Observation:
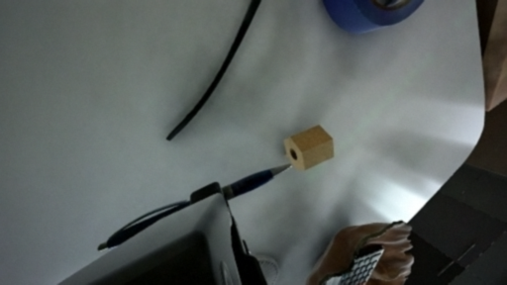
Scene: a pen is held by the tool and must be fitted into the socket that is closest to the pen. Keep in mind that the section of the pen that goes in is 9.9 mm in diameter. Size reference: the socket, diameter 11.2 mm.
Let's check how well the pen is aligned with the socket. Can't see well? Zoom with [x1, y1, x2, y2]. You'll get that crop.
[240, 100, 340, 200]
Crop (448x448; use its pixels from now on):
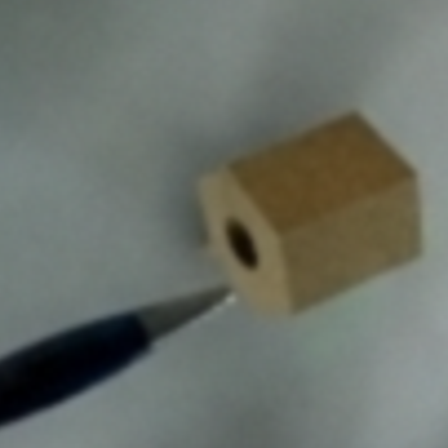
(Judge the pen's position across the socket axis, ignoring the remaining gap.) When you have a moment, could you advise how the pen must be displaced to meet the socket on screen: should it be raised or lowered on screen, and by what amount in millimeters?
Raised, 7.5 mm
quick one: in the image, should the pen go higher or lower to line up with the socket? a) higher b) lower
a
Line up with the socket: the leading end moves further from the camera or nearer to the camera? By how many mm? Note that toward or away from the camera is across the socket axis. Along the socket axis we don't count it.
Unclear from this view: somewhere between 4.0 mm nearer and 6.0 mm further. I'd look again from closer, or from another side.
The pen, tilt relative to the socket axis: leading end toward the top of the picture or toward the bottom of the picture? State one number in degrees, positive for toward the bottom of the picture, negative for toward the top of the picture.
1.4
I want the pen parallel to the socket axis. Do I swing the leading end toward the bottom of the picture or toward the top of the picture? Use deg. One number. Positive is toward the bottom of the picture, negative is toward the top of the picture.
-1.4
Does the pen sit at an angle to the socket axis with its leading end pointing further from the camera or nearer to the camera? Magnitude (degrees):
Further, 1.8 degrees
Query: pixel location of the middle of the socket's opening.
(240, 243)
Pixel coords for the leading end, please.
(230, 292)
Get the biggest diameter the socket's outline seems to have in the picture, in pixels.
59 px
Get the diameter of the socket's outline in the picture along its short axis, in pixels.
22 px
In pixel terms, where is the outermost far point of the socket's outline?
(231, 248)
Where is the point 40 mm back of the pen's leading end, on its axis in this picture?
(29, 376)
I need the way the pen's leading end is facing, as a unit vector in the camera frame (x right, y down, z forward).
[0.92, -0.34, 0.20]
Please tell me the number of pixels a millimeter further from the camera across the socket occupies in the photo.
1.9
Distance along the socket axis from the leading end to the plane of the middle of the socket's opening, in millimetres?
7.1 mm
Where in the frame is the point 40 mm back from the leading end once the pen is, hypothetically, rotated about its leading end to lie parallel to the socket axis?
(31, 382)
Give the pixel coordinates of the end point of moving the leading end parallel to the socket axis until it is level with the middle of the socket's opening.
(263, 277)
